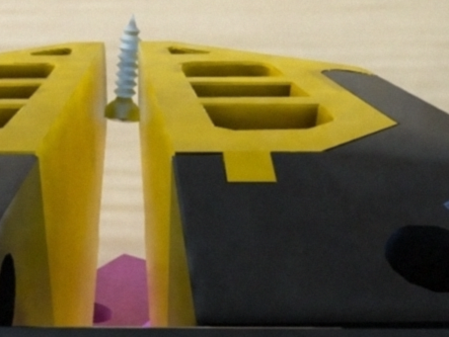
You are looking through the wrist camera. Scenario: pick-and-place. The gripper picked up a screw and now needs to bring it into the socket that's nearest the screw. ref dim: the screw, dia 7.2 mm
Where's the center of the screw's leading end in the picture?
[121, 120]
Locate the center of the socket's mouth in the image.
[88, 311]
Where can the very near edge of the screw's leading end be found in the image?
[121, 124]
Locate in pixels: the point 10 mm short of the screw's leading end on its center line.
[128, 56]
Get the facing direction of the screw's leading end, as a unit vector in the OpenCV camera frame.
[-0.11, 0.98, 0.17]
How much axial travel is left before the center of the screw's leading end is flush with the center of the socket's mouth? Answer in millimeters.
29.5 mm
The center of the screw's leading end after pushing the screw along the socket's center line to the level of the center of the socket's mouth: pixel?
[99, 300]
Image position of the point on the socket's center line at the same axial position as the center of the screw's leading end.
[110, 124]
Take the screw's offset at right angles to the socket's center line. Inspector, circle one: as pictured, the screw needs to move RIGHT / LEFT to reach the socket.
Left
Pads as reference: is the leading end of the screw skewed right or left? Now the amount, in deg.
7 deg left
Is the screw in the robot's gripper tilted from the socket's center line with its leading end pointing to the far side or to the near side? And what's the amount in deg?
0 deg
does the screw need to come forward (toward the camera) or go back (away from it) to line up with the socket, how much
forward, 4.9 mm
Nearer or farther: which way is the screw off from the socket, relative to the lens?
Farther
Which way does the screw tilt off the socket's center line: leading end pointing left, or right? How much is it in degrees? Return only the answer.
1 deg right
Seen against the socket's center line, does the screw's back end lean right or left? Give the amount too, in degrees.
1 deg left
